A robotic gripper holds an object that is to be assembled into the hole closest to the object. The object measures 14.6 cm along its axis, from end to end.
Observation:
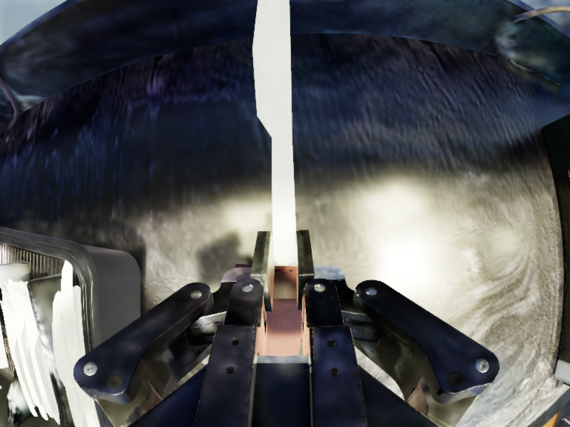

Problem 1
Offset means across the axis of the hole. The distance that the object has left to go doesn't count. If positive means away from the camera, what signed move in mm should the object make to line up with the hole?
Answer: +3.9 mm
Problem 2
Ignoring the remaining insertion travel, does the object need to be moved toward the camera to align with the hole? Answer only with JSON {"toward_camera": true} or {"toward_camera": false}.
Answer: {"toward_camera": false}
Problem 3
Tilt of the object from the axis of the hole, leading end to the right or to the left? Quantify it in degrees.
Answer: right, 6°
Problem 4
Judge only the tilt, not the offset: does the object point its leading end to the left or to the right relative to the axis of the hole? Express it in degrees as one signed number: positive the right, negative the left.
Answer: 6
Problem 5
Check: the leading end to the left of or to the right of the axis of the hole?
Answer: right
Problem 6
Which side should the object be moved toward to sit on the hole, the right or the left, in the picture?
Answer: left
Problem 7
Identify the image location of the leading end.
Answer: [285, 264]
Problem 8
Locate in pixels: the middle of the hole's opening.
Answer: [281, 270]
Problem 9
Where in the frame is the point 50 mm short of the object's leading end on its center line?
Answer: [280, 176]
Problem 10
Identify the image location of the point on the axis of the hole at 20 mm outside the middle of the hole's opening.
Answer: [283, 241]
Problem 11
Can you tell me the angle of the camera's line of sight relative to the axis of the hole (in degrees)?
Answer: 52°
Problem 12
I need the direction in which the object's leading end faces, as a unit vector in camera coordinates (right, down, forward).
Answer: [0.05, 0.90, 0.43]
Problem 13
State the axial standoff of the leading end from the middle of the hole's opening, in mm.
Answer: 7.5 mm
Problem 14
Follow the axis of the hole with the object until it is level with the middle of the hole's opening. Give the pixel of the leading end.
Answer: [284, 274]
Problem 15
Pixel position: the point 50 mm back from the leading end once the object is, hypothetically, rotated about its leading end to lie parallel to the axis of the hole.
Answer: [291, 176]
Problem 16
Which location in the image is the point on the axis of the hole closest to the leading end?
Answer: [282, 260]
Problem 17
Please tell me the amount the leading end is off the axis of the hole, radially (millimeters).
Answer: 4.4 mm
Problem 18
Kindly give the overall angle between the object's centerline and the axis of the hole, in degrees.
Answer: 6°
